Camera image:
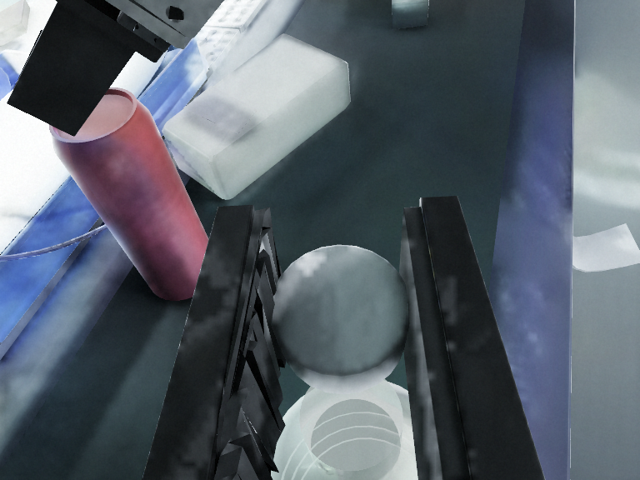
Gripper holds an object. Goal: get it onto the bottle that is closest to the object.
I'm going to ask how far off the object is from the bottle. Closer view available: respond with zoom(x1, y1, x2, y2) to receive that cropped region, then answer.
zoom(140, 200, 420, 480)
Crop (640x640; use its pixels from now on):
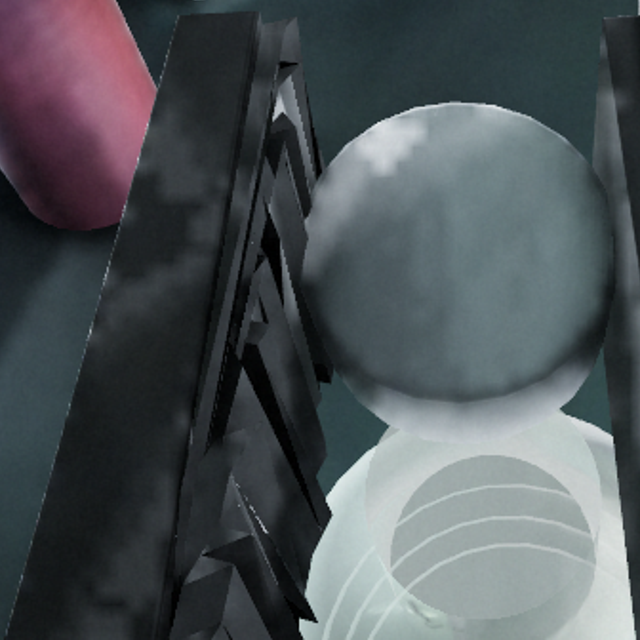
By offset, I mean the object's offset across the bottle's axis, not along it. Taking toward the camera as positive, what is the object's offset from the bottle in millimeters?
-10.9 mm
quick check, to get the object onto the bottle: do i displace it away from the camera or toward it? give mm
toward the camera, 10.9 mm
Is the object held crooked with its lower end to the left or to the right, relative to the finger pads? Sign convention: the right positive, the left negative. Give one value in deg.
0
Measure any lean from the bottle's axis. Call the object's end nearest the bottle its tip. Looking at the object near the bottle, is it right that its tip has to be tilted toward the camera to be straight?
Yes
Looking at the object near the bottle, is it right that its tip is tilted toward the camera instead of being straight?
No
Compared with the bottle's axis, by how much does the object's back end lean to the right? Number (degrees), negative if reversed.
1
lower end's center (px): [463, 301]
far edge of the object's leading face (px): [443, 174]
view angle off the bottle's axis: 18 deg
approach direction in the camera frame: [0.10, 0.61, 0.78]
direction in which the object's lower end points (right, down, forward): [0.08, 0.51, 0.86]
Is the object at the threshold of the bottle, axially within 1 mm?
no
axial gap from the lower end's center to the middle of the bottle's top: 16.8 mm
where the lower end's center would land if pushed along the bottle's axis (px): [474, 380]
